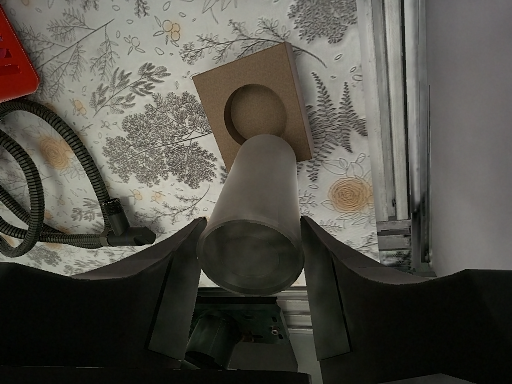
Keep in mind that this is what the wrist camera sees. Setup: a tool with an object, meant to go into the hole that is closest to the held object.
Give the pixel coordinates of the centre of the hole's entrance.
(254, 118)
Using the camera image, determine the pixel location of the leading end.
(266, 162)
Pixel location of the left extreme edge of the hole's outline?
(223, 117)
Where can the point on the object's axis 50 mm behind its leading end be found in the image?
(260, 192)
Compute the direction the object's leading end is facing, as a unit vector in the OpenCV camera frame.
[0.10, -0.51, 0.85]
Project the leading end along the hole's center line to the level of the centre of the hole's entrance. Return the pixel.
(267, 159)
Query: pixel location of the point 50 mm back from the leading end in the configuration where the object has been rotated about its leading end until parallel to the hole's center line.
(251, 189)
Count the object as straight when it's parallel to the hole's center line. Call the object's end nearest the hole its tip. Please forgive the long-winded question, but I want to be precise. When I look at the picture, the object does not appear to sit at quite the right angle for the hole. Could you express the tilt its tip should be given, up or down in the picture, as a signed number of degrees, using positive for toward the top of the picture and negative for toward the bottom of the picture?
-3°
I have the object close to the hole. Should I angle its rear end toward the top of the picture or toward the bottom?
Top
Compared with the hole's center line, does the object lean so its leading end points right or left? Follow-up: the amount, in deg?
left, 8 degrees
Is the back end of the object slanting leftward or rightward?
It slants rightward.
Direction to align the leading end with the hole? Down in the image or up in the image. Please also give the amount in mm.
up, 34.0 mm
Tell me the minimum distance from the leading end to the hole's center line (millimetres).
36.0 mm
